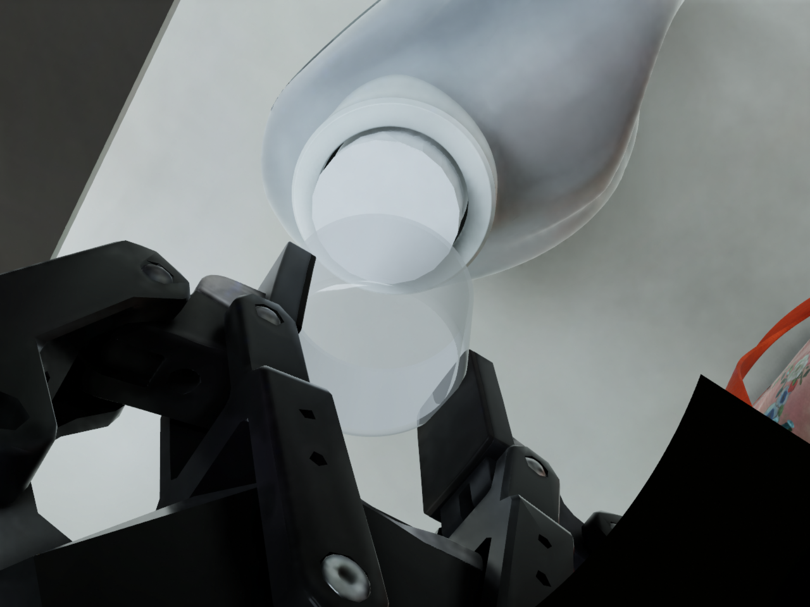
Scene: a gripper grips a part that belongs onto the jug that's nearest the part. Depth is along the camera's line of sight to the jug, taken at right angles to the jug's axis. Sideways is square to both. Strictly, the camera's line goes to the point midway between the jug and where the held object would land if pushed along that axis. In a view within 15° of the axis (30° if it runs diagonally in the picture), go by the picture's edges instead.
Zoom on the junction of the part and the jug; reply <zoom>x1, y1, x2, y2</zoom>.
<zoom>130, 50, 510, 430</zoom>
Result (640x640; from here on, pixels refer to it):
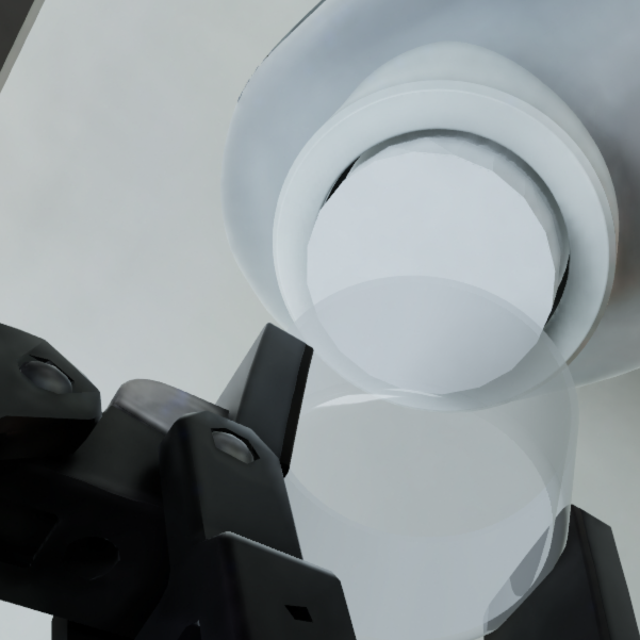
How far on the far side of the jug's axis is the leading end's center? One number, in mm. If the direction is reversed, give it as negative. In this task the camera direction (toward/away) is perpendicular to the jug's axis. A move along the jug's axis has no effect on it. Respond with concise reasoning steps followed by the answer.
Leading end at (418, 416), jug at (429, 277)
Gap along the axis ≈ 27.8 mm
Pushed straight on, it lands at (450, 348)
Its miss has a component of 52.4 px away from the camera
Scale that way ≈ 5.84 px/mm
Offset = 52.4 / 5.84 = 9.0 mm
Final answer: 9.0
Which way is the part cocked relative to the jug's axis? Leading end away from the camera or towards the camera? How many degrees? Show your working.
If it were straight, the part would be seen about 26° from end-on
It's seen about 34° from end-on
Its back end leans 34 - 26 = 8° away from the camera, so its leading end points towards the camera
Final answer: 8° towards
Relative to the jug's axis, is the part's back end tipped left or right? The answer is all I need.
right
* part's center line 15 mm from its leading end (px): (406, 477)
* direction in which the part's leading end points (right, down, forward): [0.09, -0.55, 0.83]
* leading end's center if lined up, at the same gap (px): (393, 337)
